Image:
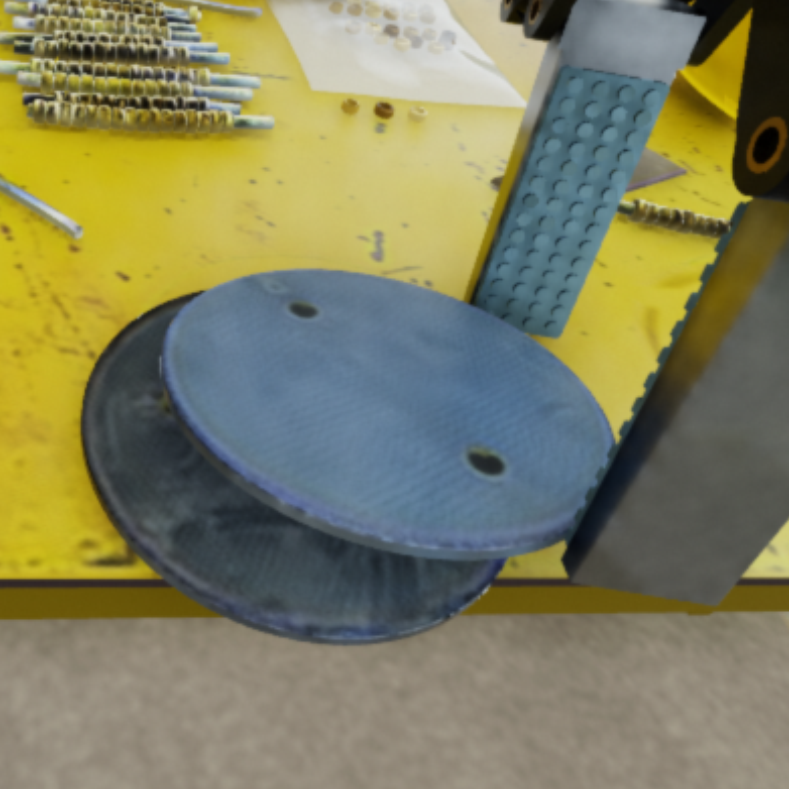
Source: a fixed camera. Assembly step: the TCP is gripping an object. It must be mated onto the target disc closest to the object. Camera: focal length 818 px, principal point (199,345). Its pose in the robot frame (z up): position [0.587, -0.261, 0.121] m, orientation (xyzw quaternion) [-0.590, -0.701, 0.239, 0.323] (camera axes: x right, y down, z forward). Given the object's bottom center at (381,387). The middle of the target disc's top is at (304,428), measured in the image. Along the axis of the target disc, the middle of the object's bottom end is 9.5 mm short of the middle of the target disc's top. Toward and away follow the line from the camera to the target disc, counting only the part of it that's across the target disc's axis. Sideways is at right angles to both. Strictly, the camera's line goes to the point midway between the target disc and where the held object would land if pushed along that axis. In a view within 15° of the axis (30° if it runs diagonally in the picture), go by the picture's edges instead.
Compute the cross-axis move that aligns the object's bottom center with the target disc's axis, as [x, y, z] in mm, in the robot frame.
[5.8, -13.1, 0.0]

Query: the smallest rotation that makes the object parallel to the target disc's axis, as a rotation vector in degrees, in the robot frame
[-3, 10, 0]

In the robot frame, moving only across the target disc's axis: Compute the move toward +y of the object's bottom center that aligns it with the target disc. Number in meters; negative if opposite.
-0.0131

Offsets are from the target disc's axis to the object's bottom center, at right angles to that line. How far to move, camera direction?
9.7 mm toward the camera.

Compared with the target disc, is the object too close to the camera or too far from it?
Too far

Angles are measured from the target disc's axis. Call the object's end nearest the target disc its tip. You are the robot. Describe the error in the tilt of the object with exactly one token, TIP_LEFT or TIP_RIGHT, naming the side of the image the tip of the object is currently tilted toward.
TIP_RIGHT

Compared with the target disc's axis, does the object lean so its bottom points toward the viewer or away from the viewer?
Toward

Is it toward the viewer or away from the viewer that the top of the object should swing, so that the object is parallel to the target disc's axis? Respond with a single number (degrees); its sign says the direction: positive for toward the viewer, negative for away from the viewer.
8

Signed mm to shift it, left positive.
10.6 mm

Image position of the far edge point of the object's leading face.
(419,294)

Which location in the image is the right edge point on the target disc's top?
(521,524)

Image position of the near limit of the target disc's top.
(218,608)

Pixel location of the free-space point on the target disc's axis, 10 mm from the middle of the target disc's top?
(317,394)

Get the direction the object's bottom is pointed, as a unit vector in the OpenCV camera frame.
[-0.13, 0.83, 0.55]

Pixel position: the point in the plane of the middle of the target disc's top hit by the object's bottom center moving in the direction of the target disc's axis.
(366,418)

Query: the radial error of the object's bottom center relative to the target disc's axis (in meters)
0.0143 m
